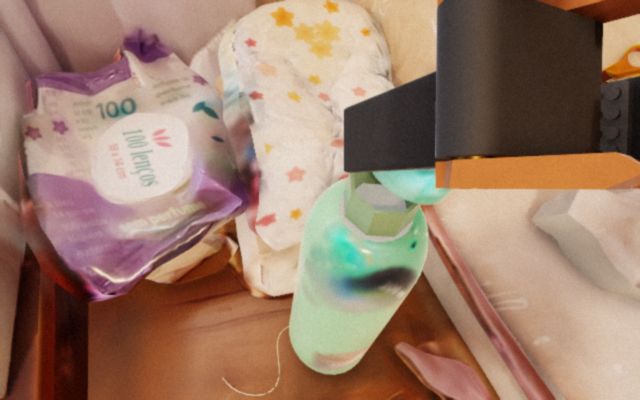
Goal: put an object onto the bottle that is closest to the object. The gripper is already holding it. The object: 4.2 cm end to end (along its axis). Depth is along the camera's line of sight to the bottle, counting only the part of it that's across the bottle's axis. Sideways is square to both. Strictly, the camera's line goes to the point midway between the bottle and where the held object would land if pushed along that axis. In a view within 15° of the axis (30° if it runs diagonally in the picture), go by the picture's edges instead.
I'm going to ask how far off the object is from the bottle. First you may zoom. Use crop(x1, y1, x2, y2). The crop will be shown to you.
crop(330, 90, 530, 290)
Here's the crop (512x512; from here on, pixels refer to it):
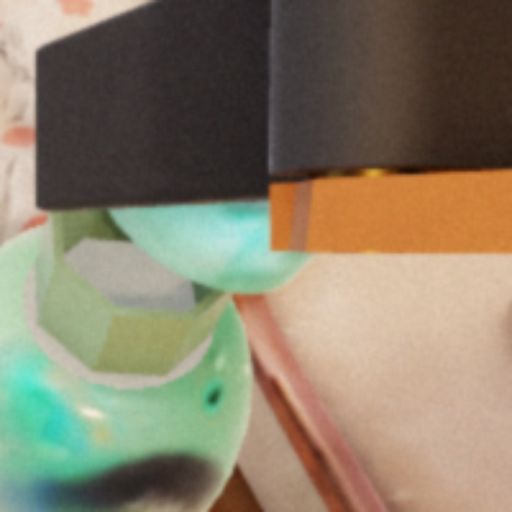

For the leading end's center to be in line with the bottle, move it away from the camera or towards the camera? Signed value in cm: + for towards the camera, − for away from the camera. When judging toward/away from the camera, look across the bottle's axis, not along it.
0.64

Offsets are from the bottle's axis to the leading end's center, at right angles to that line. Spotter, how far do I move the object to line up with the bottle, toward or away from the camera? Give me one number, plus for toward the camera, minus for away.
+6.4 mm

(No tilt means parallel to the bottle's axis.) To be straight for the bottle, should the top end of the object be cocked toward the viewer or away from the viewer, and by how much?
Toward the viewer, 9°

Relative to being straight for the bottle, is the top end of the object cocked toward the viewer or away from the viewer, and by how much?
Away from the viewer, 9°

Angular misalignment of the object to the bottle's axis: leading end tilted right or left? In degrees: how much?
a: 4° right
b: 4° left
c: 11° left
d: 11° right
c

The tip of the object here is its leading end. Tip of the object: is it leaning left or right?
Left.

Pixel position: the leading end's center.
x=197, y=200

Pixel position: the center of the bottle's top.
x=144, y=241

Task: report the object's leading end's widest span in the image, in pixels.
242 px

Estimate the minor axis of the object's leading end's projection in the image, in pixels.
138 px

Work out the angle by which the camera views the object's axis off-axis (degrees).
56°

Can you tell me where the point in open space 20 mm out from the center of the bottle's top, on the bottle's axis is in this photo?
x=184, y=139

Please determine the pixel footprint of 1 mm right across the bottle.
7.2

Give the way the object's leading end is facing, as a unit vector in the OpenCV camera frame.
[-0.35, 0.61, 0.71]

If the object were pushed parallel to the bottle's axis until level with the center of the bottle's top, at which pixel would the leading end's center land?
x=187, y=222

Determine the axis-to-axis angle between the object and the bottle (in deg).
14°
